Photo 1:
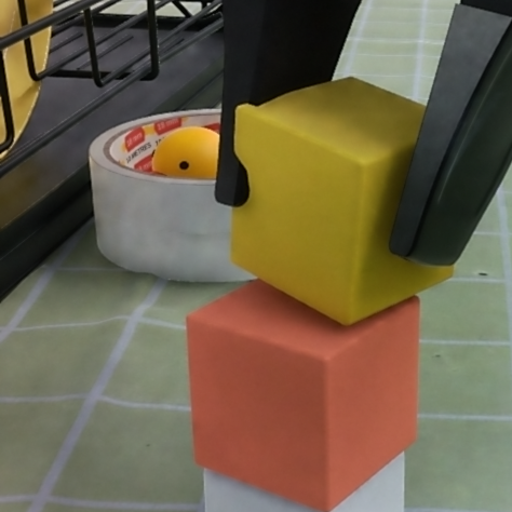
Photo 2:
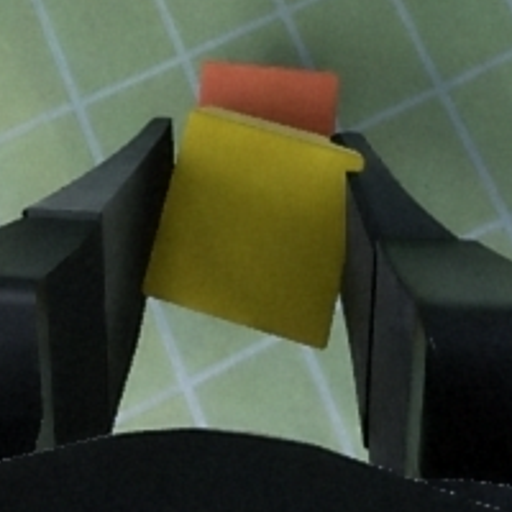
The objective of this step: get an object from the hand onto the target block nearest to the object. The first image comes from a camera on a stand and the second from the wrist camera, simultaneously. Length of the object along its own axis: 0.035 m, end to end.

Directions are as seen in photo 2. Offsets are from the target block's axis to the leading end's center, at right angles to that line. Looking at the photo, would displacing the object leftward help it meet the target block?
No
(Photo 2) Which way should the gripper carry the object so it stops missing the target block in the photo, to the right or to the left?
It should carry it to the right.
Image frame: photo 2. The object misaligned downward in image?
Yes
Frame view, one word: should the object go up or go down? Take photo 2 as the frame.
up
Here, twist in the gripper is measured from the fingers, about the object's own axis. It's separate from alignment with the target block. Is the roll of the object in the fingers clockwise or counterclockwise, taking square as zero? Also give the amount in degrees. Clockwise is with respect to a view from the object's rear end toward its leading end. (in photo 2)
Clockwise, 12°
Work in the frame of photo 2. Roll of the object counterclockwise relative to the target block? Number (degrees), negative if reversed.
-9
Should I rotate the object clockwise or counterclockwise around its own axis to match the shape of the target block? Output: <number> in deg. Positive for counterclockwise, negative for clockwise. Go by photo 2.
9
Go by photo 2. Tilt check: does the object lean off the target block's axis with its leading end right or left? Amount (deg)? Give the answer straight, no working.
Right, 7°
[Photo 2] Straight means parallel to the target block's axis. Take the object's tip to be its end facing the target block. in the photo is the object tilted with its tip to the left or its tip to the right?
right
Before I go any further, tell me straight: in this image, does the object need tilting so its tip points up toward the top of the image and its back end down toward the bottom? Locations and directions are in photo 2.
Yes
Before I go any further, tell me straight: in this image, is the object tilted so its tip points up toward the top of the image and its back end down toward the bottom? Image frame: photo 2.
No
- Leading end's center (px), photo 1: [342, 270]
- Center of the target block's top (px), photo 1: [305, 304]
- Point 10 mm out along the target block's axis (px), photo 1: [304, 259]
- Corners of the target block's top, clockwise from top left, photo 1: [182, 314], [288, 258], [423, 294], [326, 358]
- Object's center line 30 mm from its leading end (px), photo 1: [354, 138]
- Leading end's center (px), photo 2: [259, 194]
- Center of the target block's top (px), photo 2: [265, 139]
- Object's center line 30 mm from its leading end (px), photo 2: [255, 219]
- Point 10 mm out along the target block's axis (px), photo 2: [269, 143]
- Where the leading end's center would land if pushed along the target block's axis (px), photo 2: [257, 191]
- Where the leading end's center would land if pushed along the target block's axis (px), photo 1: [342, 284]
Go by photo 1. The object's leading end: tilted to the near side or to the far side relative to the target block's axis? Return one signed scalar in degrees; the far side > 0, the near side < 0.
5
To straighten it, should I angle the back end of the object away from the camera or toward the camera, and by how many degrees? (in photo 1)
Away from the camera, 5 degrees
